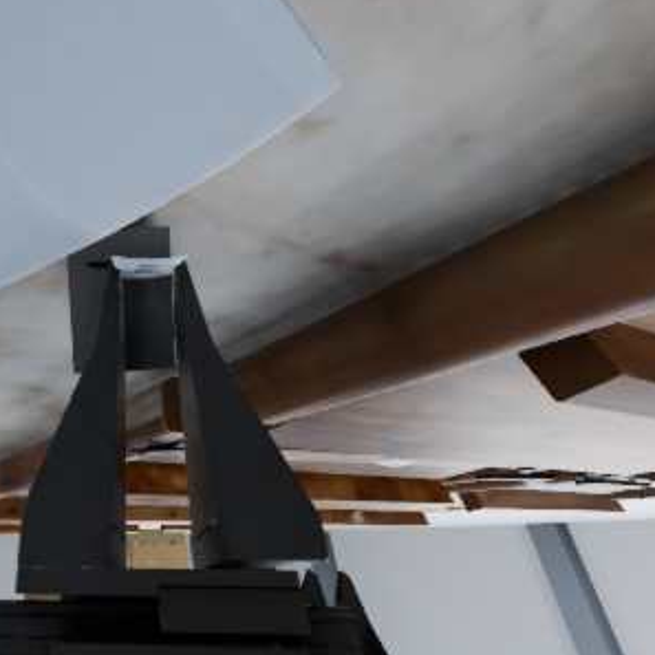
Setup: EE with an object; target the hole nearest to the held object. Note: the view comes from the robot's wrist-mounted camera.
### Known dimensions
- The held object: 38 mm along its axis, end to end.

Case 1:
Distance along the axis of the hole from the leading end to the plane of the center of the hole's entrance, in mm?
Hard to tell when looking along the axis: roughly 0 to 5 mm. A look from the side would help.
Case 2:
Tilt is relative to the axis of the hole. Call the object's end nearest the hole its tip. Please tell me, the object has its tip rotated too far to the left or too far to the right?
Too far to the right.
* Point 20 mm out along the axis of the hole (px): (117, 265)
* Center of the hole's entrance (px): (115, 264)
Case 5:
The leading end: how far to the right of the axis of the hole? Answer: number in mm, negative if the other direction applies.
10
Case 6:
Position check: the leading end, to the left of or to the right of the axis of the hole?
Right
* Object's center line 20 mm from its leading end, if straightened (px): (151, 279)
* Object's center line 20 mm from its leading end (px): (148, 268)
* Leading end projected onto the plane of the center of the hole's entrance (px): (145, 276)
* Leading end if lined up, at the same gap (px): (115, 264)
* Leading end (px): (145, 276)
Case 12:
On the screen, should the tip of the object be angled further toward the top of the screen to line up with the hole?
Yes
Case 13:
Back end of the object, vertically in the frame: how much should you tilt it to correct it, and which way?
9°, down
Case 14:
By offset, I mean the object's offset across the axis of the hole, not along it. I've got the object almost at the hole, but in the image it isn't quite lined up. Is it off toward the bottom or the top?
bottom
